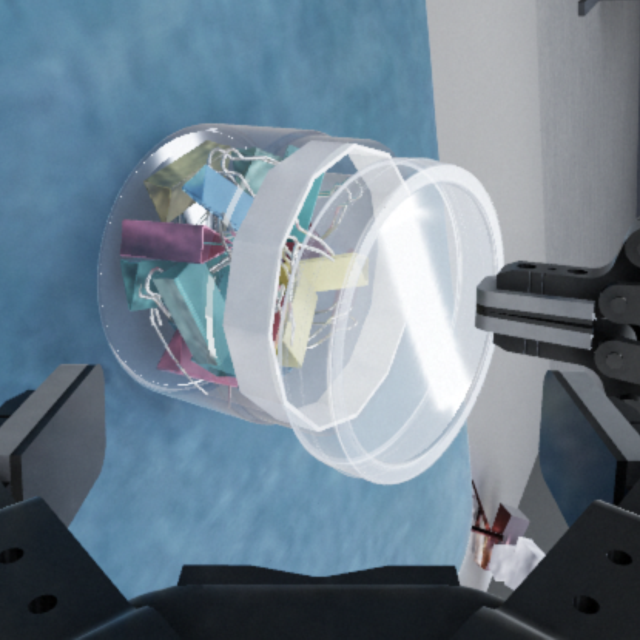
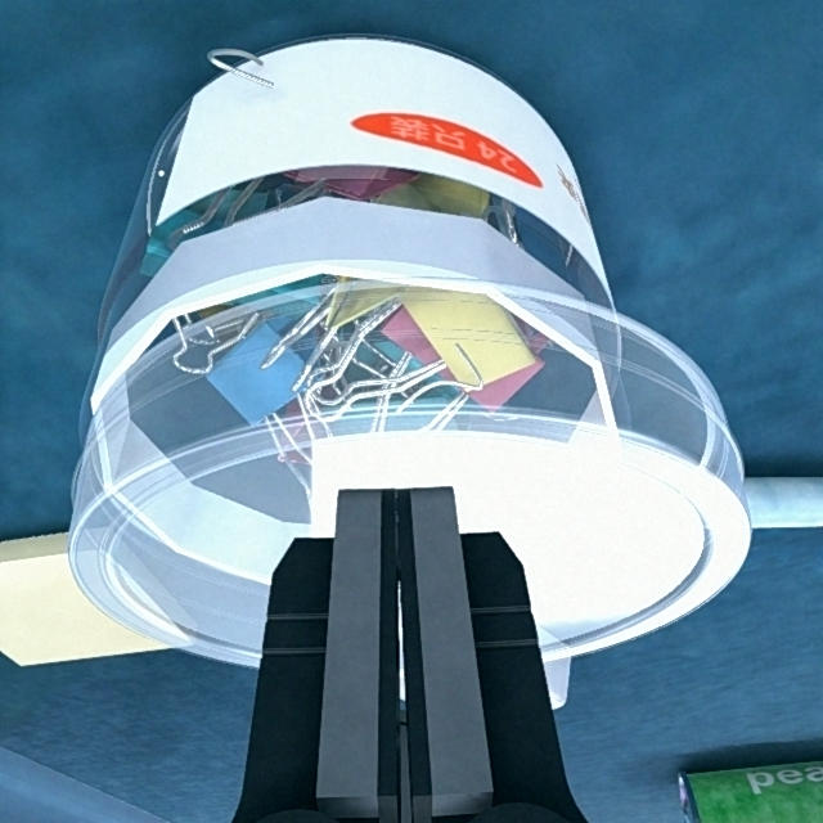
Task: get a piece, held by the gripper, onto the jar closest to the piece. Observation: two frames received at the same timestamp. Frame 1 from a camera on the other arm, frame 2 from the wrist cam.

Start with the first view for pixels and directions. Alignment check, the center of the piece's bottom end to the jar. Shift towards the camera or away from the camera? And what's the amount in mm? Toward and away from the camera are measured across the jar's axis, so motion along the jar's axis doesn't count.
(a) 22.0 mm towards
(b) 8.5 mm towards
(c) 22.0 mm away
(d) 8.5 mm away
b
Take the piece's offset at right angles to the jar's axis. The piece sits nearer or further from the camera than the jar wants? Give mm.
Further, 8.5 mm.
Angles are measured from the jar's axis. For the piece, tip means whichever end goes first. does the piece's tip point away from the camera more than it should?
yes
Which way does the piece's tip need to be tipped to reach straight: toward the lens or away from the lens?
Toward the lens, by 7°.
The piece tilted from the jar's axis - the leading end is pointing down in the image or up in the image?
up
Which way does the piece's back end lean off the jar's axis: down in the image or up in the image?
down
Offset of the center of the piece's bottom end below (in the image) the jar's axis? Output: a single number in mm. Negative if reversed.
6.0
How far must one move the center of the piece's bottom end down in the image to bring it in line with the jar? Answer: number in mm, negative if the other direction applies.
-6.0
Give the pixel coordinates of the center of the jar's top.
(355, 286)
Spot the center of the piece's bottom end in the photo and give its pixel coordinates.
(383, 310)
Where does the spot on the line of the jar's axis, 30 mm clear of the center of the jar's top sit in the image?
(440, 302)
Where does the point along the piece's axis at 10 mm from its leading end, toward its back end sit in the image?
(408, 317)
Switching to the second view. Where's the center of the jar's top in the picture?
(360, 470)
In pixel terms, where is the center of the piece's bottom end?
(408, 482)
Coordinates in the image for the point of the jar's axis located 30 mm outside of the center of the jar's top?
(358, 625)
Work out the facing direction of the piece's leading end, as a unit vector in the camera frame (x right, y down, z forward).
[-0.03, -0.83, 0.55]
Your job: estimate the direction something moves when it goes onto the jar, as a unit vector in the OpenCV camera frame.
[-0.03, -0.76, 0.65]
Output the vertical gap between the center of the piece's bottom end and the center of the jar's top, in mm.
7.4
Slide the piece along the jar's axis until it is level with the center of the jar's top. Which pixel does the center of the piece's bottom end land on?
(407, 447)
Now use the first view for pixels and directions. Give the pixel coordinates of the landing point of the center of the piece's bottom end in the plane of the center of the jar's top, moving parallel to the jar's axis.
(363, 306)
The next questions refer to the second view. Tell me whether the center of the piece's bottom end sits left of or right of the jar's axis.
right
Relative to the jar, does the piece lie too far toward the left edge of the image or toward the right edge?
It lies too far toward the right edge.
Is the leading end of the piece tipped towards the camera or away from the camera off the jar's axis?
towards
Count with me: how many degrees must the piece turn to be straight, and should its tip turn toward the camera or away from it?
7 degrees, away from the camera.
